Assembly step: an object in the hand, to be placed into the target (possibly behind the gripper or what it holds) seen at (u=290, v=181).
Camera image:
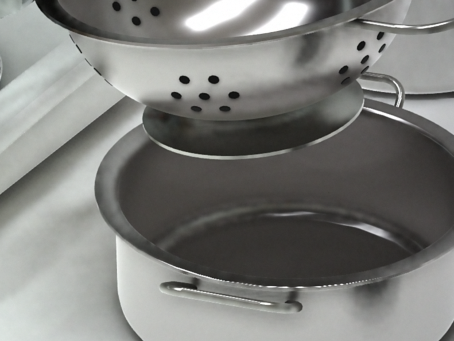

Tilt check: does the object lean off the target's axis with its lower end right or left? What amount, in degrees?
6° right
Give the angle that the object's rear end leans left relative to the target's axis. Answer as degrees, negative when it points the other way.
6
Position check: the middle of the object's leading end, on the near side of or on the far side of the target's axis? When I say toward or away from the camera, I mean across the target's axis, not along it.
far side
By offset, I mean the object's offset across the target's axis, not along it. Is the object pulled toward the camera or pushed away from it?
pushed
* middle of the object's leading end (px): [253, 109]
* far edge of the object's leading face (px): [254, 64]
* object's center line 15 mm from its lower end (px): [246, 55]
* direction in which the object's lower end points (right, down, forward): [0.12, 0.88, 0.46]
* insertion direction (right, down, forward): [0.02, 0.86, 0.52]
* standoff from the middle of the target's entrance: 19 mm
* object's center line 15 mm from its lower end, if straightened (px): [253, 56]
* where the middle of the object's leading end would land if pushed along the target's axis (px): [252, 173]
